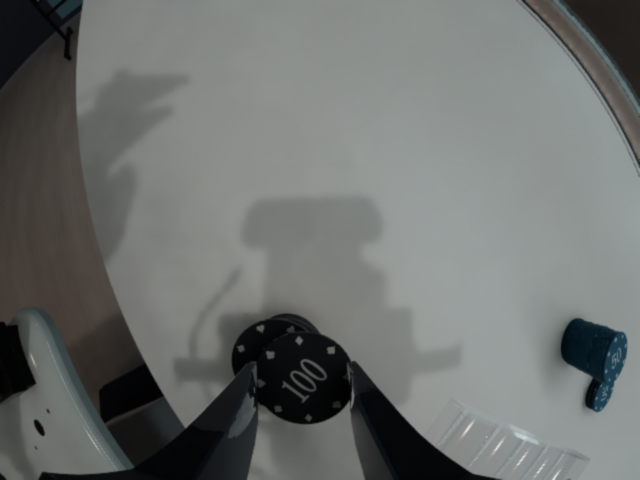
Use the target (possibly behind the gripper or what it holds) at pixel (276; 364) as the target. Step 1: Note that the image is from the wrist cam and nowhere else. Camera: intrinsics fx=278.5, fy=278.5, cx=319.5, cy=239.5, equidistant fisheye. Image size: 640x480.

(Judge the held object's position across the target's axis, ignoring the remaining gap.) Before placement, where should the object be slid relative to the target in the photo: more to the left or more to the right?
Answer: It should be slid more to the left.
